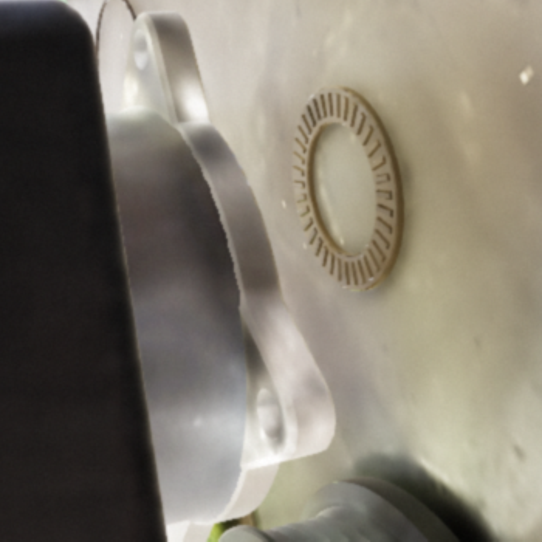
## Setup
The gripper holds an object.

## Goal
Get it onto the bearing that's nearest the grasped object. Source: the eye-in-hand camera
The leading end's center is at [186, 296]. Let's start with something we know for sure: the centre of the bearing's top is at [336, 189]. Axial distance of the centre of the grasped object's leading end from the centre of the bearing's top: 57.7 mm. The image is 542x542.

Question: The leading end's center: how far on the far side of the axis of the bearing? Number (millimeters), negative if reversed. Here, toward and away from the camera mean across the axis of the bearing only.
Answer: -6.8
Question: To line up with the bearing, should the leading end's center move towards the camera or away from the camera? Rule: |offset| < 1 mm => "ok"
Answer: away
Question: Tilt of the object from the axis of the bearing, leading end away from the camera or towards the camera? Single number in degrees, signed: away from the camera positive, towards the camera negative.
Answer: 3
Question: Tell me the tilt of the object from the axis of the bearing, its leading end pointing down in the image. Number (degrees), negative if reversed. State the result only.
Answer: 1
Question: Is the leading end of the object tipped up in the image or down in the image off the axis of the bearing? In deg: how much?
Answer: down, 1 degree
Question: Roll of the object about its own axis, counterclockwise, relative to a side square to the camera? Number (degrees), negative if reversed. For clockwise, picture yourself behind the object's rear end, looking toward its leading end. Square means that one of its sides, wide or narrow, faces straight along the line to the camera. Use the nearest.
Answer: 24
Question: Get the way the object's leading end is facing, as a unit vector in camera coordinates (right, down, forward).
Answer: [0.94, -0.10, 0.32]
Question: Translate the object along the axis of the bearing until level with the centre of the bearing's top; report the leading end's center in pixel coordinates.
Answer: [361, 265]
